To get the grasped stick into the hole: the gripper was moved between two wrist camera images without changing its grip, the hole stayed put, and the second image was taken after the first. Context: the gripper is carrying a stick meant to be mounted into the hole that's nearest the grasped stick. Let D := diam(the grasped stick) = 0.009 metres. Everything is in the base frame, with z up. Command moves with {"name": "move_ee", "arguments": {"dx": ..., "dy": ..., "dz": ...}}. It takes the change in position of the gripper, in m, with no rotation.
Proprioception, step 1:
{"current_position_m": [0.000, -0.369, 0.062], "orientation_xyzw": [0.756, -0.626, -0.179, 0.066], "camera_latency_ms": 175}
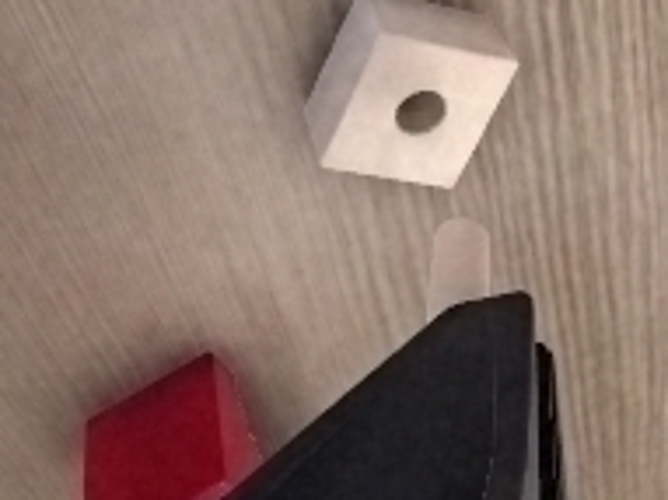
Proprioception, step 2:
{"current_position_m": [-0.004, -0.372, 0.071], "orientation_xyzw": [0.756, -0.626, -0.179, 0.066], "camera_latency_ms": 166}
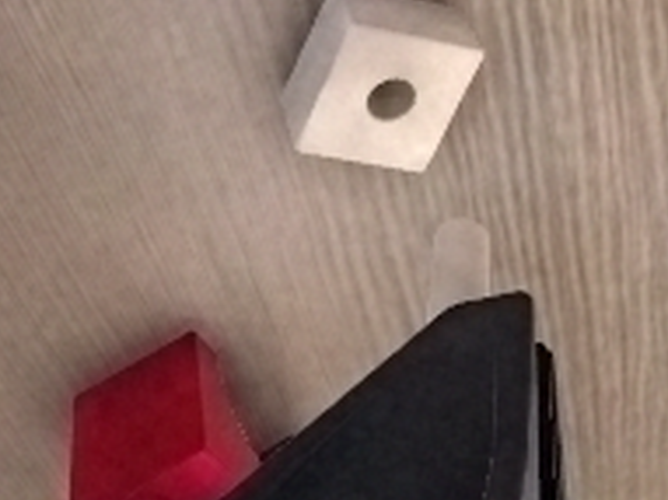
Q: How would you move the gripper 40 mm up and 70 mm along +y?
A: {"name": "move_ee", "arguments": {"dx": 0.000, "dy": 0.070, "dz": 0.040}}
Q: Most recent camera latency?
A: 166 ms
